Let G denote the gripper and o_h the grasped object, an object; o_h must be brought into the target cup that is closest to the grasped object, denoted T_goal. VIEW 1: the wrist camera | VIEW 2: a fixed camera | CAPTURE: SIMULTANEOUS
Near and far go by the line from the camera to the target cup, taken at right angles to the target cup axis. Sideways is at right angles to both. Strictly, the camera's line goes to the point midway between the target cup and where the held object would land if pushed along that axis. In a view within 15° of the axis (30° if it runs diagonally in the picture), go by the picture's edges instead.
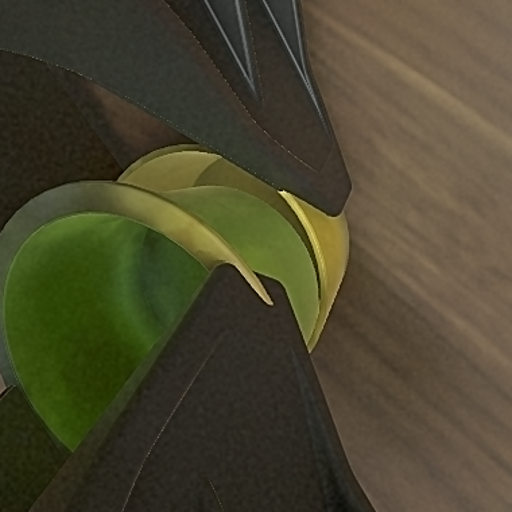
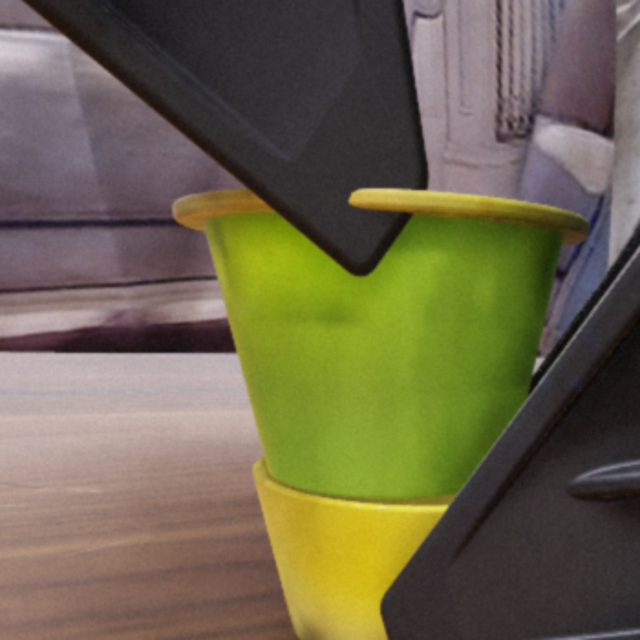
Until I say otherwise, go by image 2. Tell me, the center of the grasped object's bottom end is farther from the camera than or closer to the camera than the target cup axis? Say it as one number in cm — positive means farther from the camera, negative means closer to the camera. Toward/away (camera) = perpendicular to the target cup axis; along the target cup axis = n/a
-0.38
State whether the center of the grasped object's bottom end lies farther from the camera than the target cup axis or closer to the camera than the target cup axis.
Closer
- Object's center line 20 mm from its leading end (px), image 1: [169, 325]
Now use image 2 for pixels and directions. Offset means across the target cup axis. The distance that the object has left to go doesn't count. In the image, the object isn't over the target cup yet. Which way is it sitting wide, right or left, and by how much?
Left, 3.5 mm
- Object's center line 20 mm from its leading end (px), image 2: [390, 335]
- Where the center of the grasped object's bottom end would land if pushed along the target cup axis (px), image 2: [392, 469]
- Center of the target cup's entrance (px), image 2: [413, 464]
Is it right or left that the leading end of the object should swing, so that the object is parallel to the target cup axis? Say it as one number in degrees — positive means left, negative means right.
1
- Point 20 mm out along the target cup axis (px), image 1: [144, 313]
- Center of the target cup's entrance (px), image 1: [201, 276]
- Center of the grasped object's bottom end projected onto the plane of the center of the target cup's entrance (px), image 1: [225, 282]
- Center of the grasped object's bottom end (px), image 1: [223, 283]
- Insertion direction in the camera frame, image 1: [0.53, -0.29, 0.79]
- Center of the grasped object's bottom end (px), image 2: [392, 465]
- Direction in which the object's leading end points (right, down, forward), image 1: [0.52, -0.31, 0.80]
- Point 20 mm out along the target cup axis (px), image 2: [415, 339]
